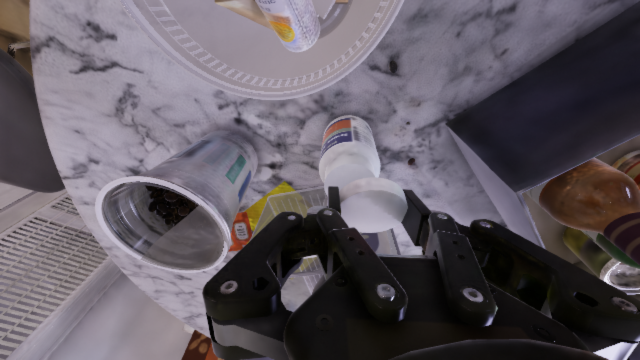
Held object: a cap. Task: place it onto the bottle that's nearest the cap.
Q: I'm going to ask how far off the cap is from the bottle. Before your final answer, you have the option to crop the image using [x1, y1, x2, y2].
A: [280, 140, 420, 280]
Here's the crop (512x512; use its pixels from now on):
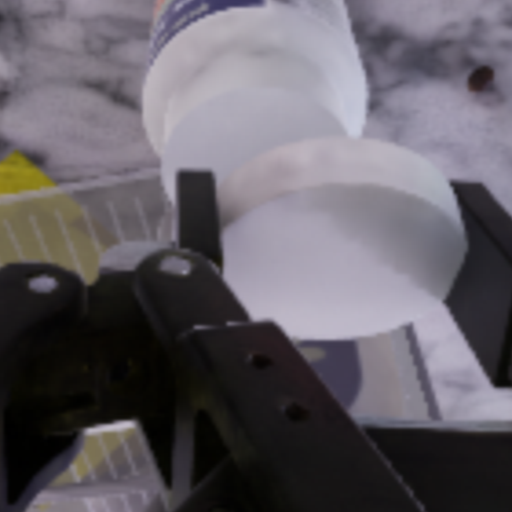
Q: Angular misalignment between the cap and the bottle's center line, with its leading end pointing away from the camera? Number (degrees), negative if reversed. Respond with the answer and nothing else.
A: -11.6
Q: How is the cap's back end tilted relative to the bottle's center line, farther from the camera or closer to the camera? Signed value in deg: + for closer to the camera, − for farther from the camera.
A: -11.6
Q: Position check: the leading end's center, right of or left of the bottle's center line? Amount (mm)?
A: 12.6 mm right
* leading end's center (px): (327, 224)
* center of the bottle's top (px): (257, 171)
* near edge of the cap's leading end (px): (321, 136)
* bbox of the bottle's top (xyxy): [160, 87, 356, 245]
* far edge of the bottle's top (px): (267, 246)
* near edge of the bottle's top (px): (246, 87)
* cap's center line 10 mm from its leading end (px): (333, 266)
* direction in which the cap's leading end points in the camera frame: [0.05, -0.71, 0.70]
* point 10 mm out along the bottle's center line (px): (258, 200)
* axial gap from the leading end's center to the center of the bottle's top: 20.5 mm
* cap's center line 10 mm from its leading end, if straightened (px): (333, 259)
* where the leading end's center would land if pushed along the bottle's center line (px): (317, 162)
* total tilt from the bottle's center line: 11.6°
